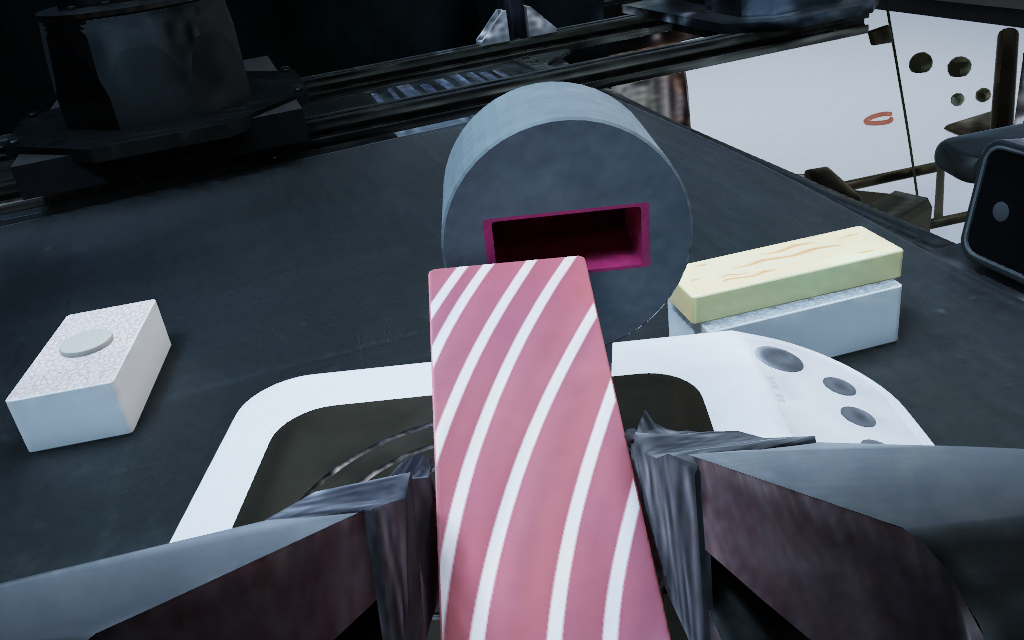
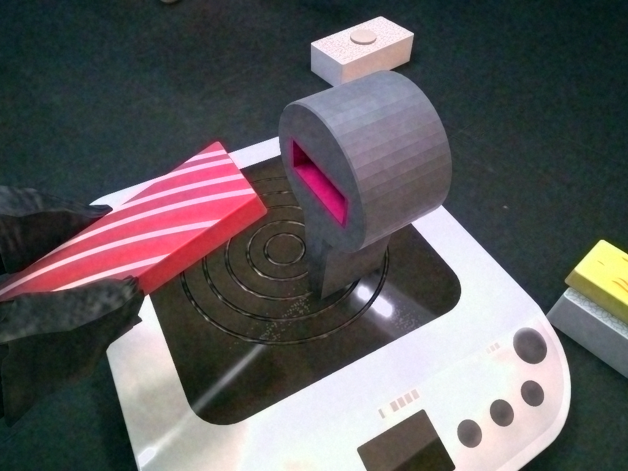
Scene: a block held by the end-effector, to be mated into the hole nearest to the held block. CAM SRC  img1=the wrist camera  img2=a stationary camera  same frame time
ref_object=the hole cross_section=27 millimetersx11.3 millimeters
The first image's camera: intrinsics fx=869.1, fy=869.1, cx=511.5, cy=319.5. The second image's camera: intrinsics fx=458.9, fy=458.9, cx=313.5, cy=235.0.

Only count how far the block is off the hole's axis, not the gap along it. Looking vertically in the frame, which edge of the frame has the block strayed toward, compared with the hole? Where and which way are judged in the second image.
The top edge

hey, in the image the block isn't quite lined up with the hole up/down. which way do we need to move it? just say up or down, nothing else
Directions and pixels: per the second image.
down

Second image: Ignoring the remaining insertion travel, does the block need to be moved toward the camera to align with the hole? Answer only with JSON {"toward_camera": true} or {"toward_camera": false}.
{"toward_camera": true}

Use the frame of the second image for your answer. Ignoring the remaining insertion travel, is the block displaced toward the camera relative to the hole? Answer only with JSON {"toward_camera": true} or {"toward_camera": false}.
{"toward_camera": false}

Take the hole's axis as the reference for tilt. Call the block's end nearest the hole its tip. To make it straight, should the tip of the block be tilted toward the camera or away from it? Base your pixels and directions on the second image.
The tip should be tilted 12° away from the camera.

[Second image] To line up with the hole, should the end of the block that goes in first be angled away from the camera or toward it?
away

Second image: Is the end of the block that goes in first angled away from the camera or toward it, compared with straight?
toward

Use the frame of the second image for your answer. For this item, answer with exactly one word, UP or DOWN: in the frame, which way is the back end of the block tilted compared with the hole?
DOWN

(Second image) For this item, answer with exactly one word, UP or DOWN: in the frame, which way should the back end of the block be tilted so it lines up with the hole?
UP
